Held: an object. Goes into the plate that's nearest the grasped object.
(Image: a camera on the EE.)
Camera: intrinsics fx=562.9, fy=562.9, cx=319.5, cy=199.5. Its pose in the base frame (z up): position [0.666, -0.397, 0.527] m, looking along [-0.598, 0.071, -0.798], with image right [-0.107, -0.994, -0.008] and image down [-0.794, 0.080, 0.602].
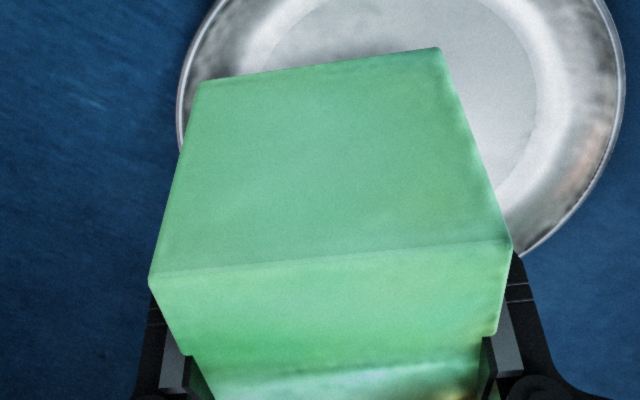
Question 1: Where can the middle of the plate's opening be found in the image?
[395, 146]
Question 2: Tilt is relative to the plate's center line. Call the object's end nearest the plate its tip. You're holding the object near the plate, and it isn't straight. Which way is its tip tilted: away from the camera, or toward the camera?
toward
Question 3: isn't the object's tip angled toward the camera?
yes
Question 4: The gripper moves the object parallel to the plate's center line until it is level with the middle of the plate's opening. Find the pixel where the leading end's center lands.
[328, 149]
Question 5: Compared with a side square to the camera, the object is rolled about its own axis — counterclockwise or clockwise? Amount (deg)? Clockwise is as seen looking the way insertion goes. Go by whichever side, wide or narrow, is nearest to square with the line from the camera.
Counterclockwise, 5.3°
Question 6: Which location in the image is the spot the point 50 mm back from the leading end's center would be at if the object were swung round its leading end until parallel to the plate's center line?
[329, 275]
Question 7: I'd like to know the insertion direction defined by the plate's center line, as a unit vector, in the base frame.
[0.00, 0.00, -1.00]
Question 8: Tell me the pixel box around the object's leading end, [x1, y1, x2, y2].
[194, 45, 441, 244]
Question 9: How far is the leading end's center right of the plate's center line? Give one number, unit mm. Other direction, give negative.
-21.3
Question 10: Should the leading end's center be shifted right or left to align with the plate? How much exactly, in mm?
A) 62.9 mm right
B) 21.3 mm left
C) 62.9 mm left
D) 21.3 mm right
D
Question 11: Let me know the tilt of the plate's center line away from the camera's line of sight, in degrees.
32.3°
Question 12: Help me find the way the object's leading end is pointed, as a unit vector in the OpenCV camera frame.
[0.01, -0.68, 0.73]
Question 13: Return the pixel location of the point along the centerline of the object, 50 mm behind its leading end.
[329, 289]
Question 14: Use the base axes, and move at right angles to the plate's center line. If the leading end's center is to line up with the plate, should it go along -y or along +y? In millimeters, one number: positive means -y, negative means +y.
21.3
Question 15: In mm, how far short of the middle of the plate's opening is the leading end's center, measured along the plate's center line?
6.3 mm
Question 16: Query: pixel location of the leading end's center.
[328, 160]
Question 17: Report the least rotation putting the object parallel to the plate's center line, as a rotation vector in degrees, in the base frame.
[1, 6, 0]
